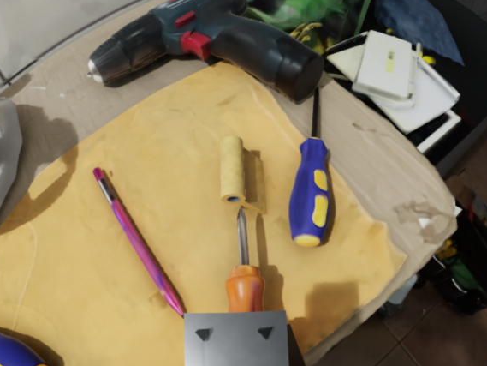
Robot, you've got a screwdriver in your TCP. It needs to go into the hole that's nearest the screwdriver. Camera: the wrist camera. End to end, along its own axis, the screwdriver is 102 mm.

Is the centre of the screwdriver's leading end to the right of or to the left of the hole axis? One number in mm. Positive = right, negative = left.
4.7
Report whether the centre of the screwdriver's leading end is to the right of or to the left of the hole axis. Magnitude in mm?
right, 4.7 mm
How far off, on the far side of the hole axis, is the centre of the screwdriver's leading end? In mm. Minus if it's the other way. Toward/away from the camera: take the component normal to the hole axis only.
0.1
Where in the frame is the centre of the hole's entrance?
(233, 199)
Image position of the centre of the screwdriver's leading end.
(241, 207)
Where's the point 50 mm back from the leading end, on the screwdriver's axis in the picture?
(244, 285)
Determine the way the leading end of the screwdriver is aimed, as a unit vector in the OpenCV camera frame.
[-0.06, -0.94, 0.35]
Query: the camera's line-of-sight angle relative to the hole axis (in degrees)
63°
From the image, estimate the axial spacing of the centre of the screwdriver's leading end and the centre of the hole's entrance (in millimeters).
5.9 mm
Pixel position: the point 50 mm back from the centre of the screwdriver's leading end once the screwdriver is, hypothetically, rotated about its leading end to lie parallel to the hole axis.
(245, 286)
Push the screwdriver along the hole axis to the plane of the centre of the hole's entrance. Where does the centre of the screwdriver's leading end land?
(240, 199)
